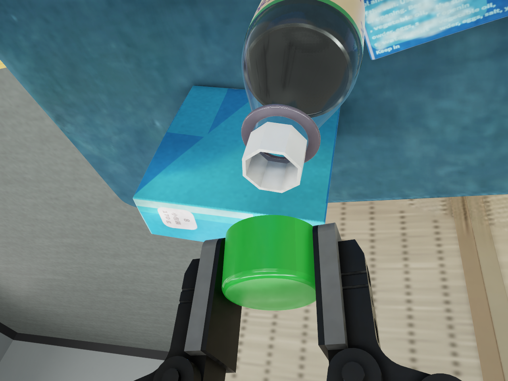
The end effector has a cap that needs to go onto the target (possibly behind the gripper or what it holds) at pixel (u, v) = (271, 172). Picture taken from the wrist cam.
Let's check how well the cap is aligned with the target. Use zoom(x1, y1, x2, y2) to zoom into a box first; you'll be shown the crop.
zoom(160, 110, 430, 380)
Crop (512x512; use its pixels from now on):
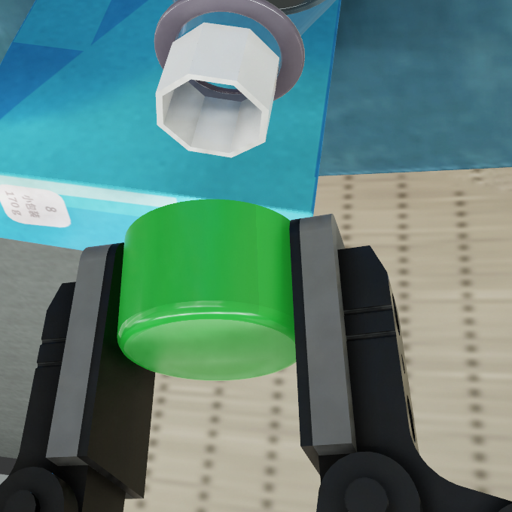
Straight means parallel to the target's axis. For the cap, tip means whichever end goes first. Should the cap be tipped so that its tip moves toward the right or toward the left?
Its tip should move toward the right.
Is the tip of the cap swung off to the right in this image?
No.
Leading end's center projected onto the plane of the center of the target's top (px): (245, 103)
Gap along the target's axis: 34.7 mm
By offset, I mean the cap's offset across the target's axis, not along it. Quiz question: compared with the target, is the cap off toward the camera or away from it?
Toward it
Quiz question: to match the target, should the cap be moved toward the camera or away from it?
Away from it
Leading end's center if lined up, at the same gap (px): (174, 256)
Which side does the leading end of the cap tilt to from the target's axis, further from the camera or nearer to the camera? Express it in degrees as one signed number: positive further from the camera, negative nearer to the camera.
-4
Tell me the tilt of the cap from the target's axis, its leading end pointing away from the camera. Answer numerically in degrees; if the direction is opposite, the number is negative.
-4
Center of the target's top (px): (211, 117)
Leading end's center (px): (213, 245)
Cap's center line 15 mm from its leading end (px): (212, 328)
